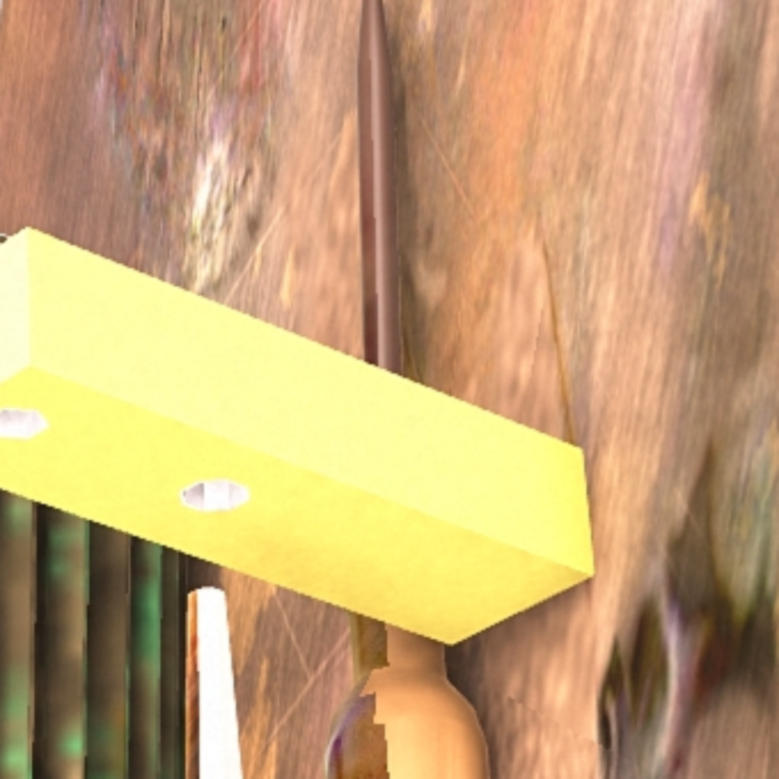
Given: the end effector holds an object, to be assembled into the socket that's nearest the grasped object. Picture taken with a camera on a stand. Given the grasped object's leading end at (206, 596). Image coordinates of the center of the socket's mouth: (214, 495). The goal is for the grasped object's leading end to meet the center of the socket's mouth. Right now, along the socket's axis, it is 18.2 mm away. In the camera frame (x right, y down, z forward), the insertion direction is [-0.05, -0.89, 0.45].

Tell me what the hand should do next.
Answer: Move the object 0.0018 m right and 0.0023 m away from the camera. Then guide it straight in.
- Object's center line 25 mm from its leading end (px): (213, 748)
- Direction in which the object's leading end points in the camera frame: [-0.05, -0.89, 0.45]
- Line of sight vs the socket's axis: 63.0°
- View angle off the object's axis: 64.8°
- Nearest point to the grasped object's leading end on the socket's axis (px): (218, 602)
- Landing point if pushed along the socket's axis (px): (202, 489)
